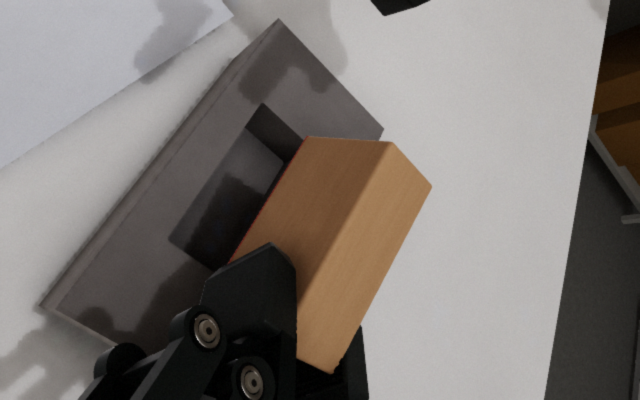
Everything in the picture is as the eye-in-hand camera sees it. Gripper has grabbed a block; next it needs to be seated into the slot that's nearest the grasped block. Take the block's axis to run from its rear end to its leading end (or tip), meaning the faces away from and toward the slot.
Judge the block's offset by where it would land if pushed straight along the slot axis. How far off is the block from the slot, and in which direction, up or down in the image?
12.5 mm down

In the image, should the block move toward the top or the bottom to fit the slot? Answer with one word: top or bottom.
top

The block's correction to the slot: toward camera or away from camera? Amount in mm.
Away from camera, 4.6 mm.

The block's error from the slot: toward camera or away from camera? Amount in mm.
Toward camera, 4.6 mm.

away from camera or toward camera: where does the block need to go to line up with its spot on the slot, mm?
away from camera, 4.6 mm

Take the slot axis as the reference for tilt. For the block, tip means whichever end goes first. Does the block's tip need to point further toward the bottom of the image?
Yes

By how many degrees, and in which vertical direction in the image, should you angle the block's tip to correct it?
17° down

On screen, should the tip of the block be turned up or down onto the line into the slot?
down

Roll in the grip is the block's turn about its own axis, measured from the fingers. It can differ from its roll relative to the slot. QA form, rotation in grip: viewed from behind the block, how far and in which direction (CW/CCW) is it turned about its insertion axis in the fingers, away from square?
7° CCW

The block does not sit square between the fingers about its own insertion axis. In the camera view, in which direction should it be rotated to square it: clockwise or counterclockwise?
Clockwise

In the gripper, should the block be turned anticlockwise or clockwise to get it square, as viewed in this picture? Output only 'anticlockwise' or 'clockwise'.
clockwise

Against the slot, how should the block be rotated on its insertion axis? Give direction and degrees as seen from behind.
Clockwise 6°

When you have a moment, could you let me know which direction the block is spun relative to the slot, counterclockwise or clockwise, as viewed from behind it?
Counterclockwise
